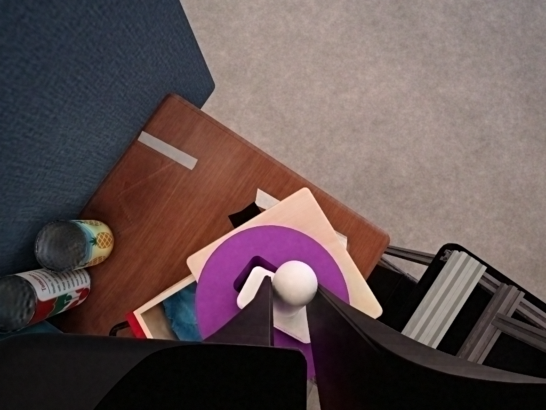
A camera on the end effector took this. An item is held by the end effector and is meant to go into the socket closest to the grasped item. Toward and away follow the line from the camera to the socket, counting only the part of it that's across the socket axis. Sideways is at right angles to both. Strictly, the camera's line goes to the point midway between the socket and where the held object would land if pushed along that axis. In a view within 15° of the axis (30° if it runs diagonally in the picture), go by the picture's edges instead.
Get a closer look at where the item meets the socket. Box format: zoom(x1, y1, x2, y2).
zoom(170, 170, 390, 390)
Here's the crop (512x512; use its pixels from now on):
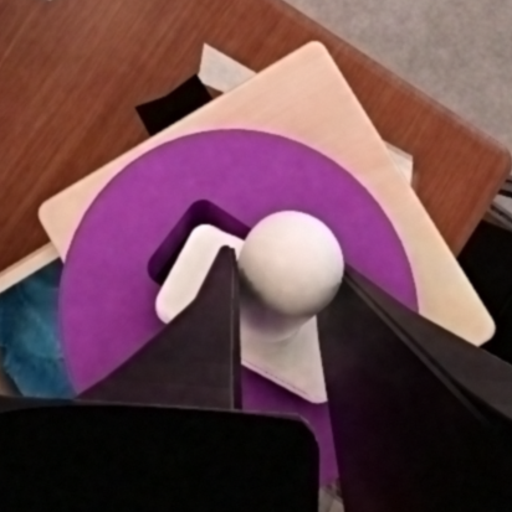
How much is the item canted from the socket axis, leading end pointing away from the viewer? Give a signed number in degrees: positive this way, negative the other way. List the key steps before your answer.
If it were straight, the item would be seen about 17° from end-on
It's seen about 14° from end-on
Its back end leans 17 - 14 = 3° toward the viewer, so its leading end points away from the viewer
Answer: +3
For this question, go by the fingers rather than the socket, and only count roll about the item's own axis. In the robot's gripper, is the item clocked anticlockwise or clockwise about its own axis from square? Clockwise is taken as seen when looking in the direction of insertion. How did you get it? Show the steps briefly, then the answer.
Across its leading end, its midline runs from (174, 267) to (343, 356)
Square in the fingers, that would run from (163, 303) to (348, 318)
So it's rolled about 22° clockwise
Answer: Clockwise
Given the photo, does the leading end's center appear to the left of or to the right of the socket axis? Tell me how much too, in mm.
6.3 mm right
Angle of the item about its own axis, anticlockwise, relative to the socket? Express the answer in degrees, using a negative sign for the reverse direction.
+8
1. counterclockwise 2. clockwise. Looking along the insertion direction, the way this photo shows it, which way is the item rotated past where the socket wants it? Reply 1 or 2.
1
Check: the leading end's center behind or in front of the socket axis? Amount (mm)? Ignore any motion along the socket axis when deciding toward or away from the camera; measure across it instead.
6.4 mm in front
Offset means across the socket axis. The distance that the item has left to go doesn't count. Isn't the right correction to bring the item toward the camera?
No
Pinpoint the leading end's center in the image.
(256, 311)
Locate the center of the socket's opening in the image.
(245, 281)
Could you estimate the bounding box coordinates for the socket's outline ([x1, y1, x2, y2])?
[140, 193, 347, 386]
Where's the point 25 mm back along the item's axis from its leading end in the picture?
(273, 288)
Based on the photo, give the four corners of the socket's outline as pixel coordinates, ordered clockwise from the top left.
(199, 193), (347, 292), (299, 386), (140, 271)
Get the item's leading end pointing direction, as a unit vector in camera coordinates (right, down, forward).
[-0.12, 0.54, 0.83]
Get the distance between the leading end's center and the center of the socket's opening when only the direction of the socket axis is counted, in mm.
4.2
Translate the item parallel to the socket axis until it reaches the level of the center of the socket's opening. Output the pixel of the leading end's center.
(254, 315)
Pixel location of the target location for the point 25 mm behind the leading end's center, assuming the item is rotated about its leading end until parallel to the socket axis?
(274, 282)
